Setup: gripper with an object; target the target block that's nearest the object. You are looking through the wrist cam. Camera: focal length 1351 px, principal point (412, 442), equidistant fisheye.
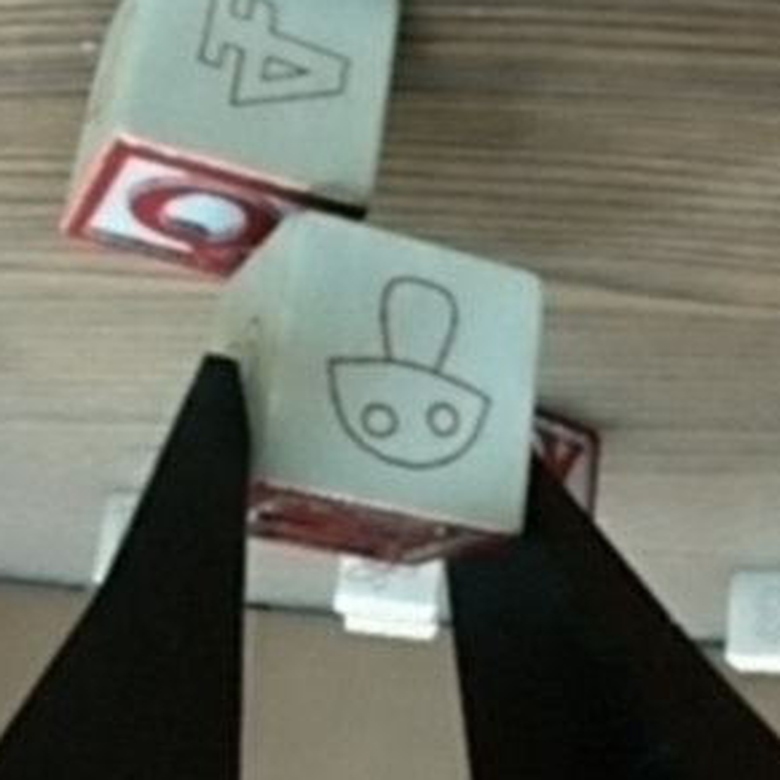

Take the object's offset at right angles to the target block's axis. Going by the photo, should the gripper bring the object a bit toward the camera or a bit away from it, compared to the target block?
A bit toward the camera, 2 mm.
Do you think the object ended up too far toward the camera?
No
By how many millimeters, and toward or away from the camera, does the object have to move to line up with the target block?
2 mm toward the camera.
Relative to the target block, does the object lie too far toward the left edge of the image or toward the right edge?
It lies too far toward the right edge.
